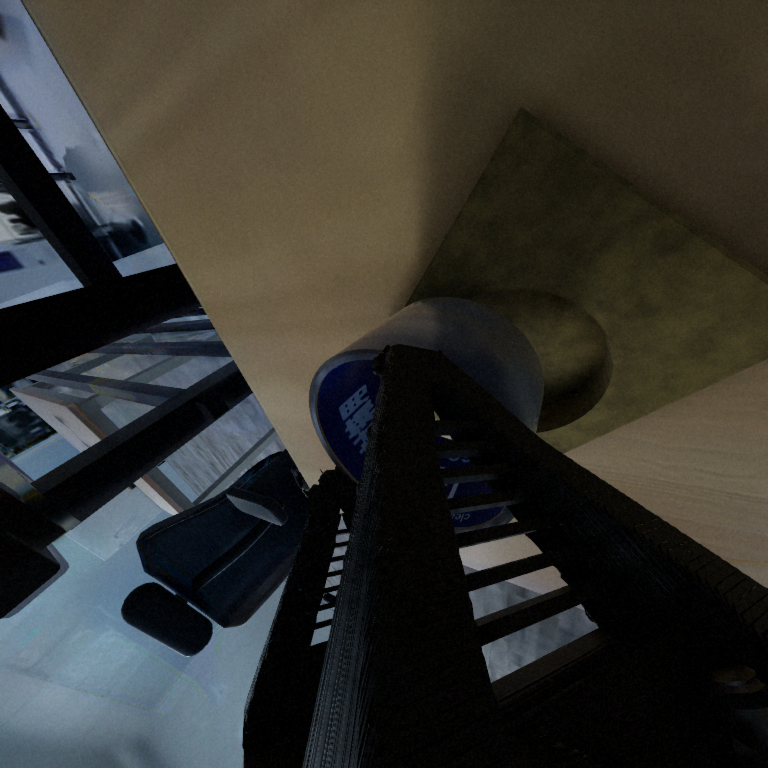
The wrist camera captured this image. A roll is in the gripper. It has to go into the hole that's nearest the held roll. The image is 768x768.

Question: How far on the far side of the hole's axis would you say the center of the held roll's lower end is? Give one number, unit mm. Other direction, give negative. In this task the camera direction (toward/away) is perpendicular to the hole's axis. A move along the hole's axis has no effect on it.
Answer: 3
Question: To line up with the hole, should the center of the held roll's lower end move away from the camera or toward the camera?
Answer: toward
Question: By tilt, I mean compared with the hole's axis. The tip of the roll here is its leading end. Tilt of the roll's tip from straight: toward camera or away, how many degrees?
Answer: Away, 1.8°
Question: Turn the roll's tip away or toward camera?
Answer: toward
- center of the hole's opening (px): [506, 371]
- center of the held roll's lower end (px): [447, 381]
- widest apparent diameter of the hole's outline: 186 px
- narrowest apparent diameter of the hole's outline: 145 px
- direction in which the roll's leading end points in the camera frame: [0.51, -0.51, 0.70]
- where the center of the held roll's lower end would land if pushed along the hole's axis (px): [456, 362]
